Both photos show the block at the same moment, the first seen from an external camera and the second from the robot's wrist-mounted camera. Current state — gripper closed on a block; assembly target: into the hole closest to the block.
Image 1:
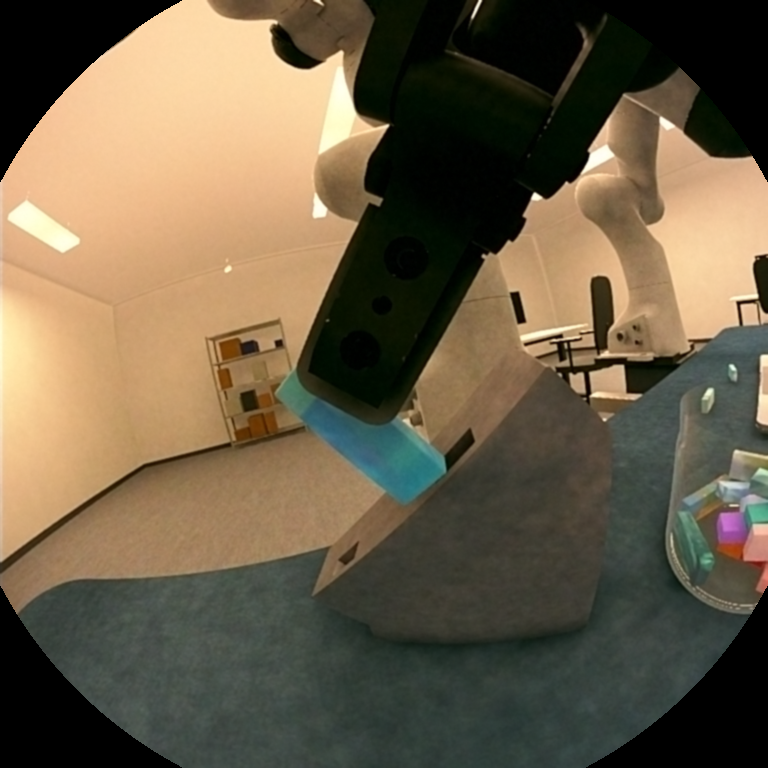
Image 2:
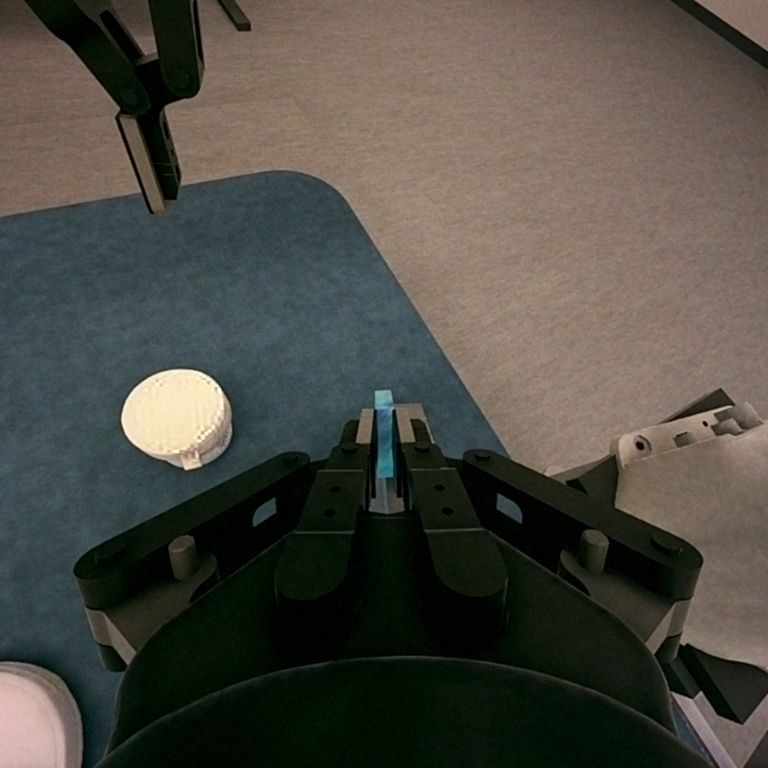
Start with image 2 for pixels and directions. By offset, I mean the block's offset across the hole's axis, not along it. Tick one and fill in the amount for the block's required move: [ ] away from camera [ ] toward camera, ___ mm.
Toward camera, 6.3 mm
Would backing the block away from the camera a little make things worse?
Yes
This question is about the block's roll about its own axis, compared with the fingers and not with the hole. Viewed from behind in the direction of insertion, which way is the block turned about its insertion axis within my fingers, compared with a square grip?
Anticlockwise
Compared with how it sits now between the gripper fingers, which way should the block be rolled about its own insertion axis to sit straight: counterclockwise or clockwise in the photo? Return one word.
clockwise
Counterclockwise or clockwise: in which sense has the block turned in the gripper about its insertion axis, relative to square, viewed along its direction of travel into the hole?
Counterclockwise
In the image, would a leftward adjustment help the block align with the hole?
No
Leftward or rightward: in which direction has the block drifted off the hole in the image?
Leftward
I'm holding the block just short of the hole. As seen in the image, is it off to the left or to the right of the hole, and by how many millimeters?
To the left, 8.9 mm
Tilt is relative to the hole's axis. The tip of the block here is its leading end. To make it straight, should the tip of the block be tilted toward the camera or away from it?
The tip should be tilted 7.3° toward the camera.
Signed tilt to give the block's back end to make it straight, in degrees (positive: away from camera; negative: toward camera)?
+7.3°
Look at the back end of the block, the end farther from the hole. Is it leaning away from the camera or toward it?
Toward it
